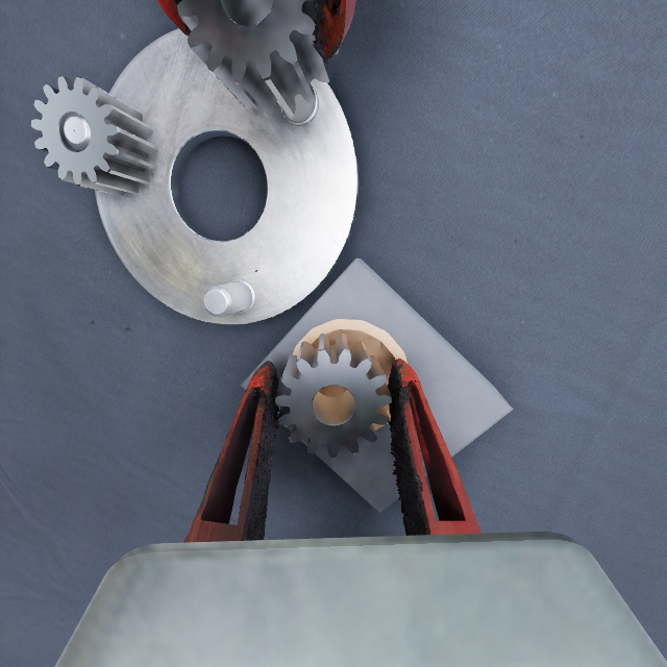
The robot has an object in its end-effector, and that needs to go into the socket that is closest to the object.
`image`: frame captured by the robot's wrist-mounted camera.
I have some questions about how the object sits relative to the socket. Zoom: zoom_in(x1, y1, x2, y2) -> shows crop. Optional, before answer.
zoom_in(190, 240, 430, 480)
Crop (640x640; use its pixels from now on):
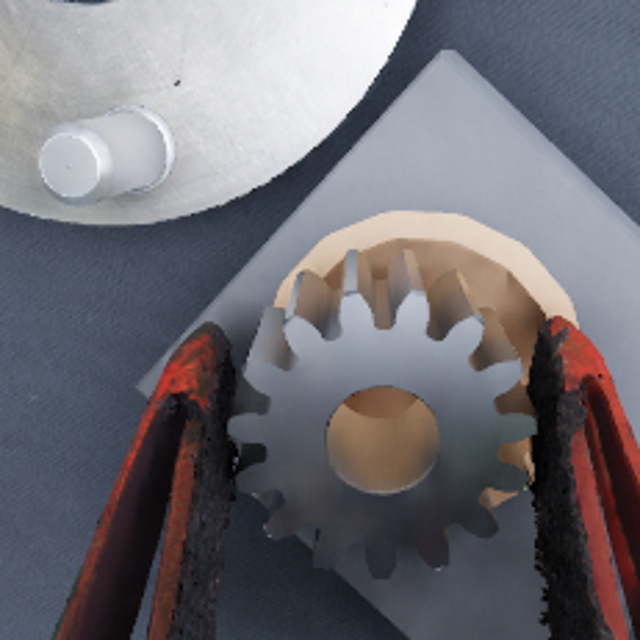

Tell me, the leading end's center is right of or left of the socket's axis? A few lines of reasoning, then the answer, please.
Leading end at [378, 373], socket at [420, 370]
Gap along the axis ≈ 10.1 mm
Pushed straight in, it lands at [387, 352]
Its miss has a component of 36.8 px left
Scale that way ≈ 5.77 px/mm
Offset = 36.8 / 5.77 = 6.4 mm
=> left

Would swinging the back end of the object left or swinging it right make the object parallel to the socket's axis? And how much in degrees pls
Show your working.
Leading end at [378, 373]
20 mm back along its center line: [381, 424]
If it were straight, that would be at [356, 424]
The difference has a component of 23.8 px right
At about 7.13 px/mm, that's 23.8 / 7.13 = 3.3 mm
Its back end leans asin(3.3 / 20) = 9° that way, so its leading end points left
=> left, 9 degrees

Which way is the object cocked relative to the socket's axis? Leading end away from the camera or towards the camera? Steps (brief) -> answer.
Leading end at [378, 373]
20 mm back along its center line: [381, 424]
If it were straight, that would be at [356, 424]
The difference has a component of 8.1 px towards the camera
At about 6.51 px/mm, that's 8.1 / 6.51 = 1.2 mm
Its back end leans asin(1.2 / 20) = 3° that way, so its leading end points away from the camera
=> away
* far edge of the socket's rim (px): [377, 485]
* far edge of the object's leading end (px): [338, 487]
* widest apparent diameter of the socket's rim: 272 px
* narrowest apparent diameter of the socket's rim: 253 px
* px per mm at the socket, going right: 5.8
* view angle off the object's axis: 21 degrees
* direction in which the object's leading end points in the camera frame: [-0.03, -0.22, 0.98]
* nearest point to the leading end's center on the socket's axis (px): [413, 392]
